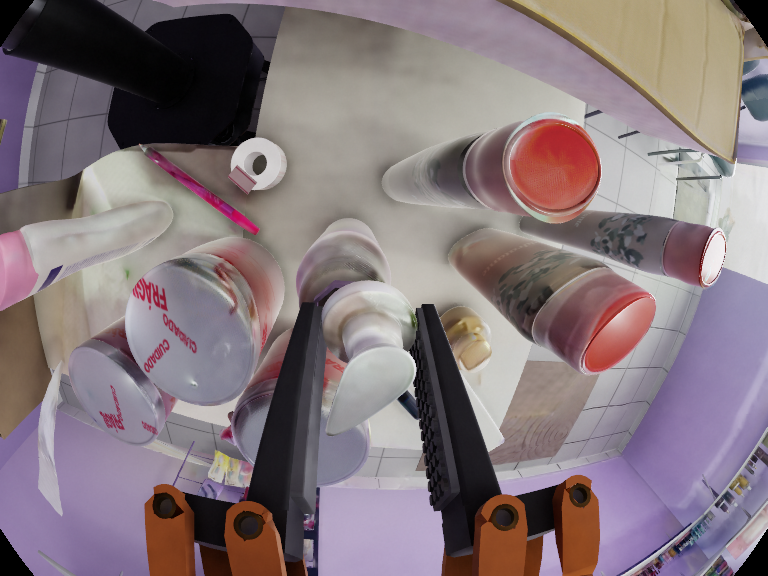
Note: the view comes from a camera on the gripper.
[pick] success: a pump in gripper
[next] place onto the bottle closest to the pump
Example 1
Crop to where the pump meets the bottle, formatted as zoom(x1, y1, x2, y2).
zoom(290, 230, 460, 400)
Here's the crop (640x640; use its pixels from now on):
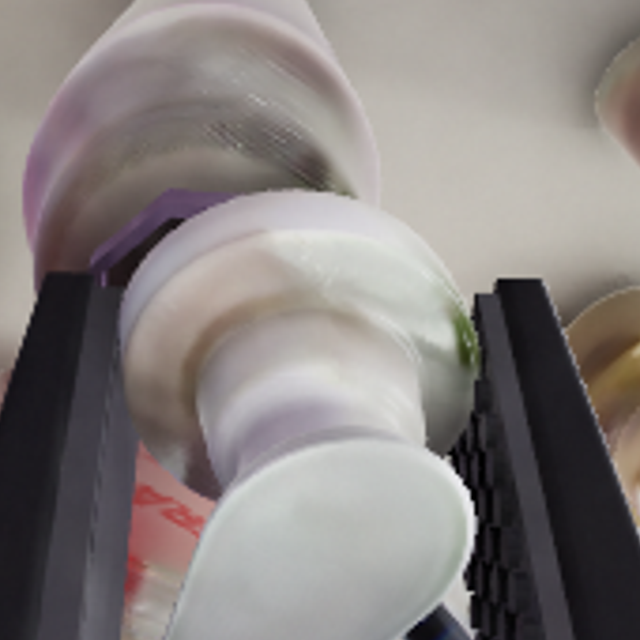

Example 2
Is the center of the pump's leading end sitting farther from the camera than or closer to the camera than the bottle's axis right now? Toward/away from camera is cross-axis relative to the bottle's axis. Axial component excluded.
closer

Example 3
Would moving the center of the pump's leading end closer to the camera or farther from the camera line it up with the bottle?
farther

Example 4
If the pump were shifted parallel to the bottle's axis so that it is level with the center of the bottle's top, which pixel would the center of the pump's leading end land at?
(283, 292)

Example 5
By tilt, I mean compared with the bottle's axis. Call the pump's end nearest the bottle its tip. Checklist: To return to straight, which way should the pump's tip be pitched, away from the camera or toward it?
The tip should be pitched 11° away from the camera.

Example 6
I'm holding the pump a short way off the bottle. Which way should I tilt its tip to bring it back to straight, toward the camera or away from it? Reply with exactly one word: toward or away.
away

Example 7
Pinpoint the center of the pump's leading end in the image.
(290, 339)

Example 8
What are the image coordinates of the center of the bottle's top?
(208, 324)

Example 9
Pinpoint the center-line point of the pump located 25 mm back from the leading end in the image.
(314, 533)

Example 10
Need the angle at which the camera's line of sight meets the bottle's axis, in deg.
23°

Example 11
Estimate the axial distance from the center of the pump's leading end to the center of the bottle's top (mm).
11.6 mm
